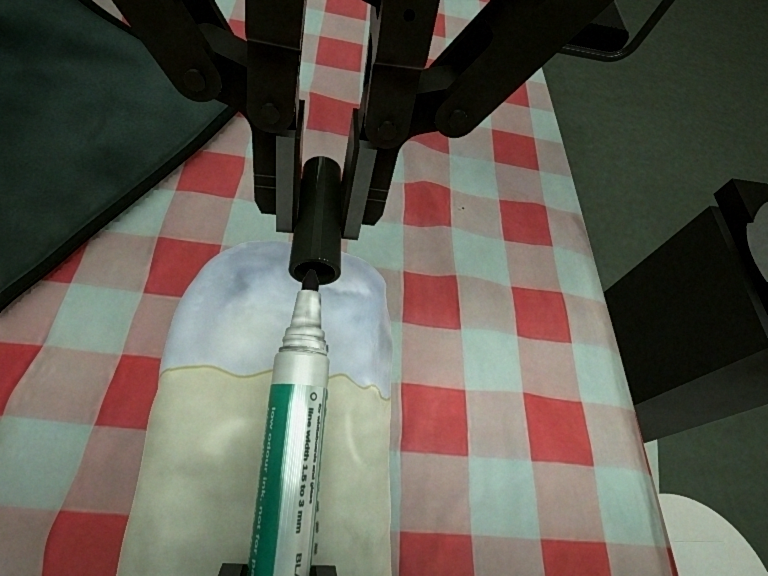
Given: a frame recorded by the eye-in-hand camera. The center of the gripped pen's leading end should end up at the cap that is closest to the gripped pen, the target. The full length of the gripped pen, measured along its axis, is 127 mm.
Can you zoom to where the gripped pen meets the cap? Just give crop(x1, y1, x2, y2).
crop(220, 210, 370, 360)
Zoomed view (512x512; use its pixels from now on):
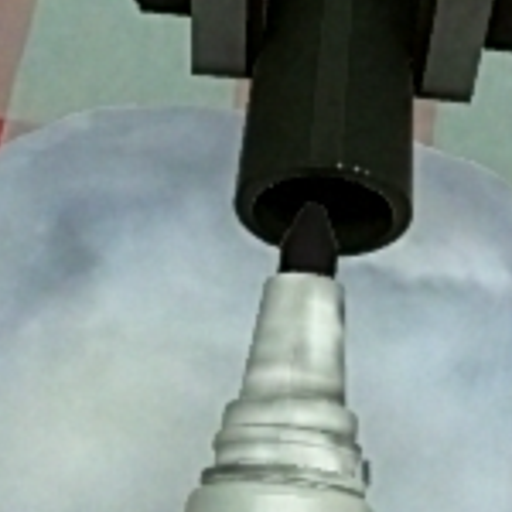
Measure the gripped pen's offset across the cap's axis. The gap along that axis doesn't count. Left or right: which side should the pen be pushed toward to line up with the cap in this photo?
right
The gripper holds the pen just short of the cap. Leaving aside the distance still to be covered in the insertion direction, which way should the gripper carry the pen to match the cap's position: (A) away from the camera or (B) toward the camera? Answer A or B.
A
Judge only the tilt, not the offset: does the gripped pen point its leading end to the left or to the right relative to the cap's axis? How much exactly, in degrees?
right, 2 degrees
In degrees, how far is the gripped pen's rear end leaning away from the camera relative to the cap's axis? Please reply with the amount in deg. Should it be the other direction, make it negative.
11
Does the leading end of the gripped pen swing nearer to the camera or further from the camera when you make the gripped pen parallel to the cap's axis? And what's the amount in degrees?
further, 11 degrees
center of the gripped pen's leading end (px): [314, 204]
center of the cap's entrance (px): [323, 214]
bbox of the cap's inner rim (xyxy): [253, 177, 392, 249]
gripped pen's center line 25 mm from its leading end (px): [284, 480]
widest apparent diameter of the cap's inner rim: 140 px
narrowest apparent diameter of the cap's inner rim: 71 px
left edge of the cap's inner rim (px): [252, 209]
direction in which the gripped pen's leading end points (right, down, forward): [0.05, -0.95, 0.32]
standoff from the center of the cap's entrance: 1.1 mm
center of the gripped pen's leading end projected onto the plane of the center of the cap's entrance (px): [315, 193]
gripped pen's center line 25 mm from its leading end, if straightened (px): [294, 464]
